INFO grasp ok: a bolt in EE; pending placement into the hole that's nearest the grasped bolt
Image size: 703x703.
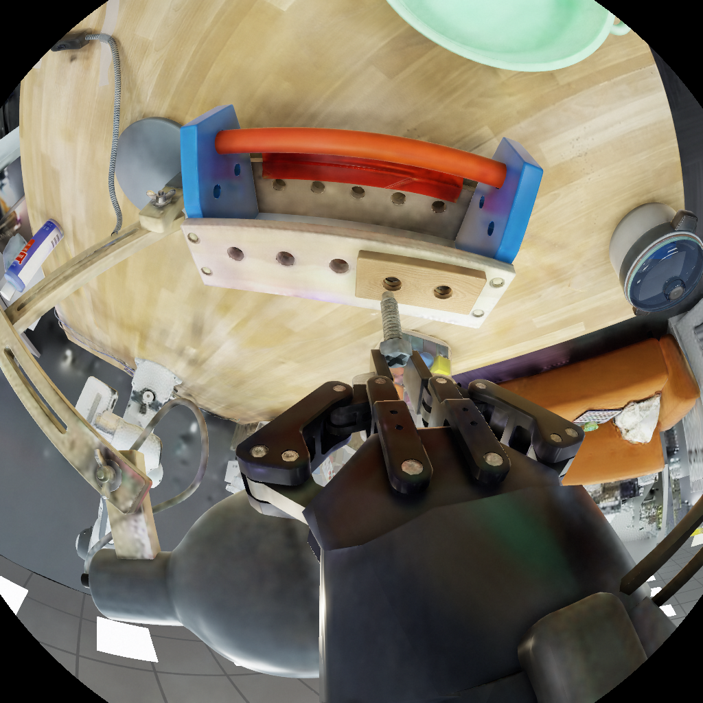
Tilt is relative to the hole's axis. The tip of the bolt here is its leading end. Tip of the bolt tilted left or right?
Left

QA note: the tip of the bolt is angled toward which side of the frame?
Left

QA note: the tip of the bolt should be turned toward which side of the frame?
Right

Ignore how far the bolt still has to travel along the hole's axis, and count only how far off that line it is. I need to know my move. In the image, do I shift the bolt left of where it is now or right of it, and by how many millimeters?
Right of it, 2.2 mm

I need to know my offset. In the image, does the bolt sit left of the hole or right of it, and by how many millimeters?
Left of it, 2.2 mm

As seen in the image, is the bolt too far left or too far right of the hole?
Too far left
